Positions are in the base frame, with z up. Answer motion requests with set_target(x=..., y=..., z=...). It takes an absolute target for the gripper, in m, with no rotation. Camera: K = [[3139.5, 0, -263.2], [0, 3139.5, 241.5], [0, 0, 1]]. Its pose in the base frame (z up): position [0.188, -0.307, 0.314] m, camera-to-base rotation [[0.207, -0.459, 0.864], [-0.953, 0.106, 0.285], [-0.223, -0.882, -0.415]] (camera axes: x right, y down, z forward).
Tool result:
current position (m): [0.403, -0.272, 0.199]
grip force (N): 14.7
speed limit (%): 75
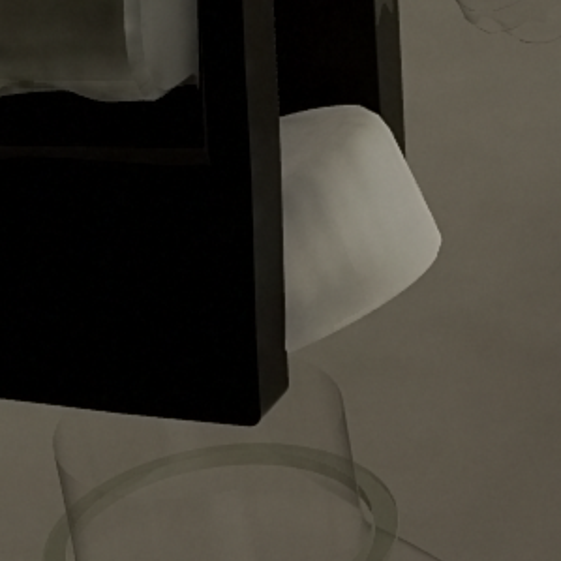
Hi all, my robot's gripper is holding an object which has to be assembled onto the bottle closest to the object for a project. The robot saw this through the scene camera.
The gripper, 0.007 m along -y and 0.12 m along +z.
set_target(x=0.403, y=-0.279, z=0.319)

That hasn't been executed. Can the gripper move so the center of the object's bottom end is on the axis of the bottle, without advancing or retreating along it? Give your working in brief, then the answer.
Now at [0.403, -0.272, 0.199]
Move by [-0.005, 0.006, 0.000]
x: 0.403 - 0.005 = 0.398
y: -0.272 + 0.006 = -0.266
z: 0.199 + 0.000 = 0.199
Final answer: set_target(x=0.398, y=-0.266, z=0.199)
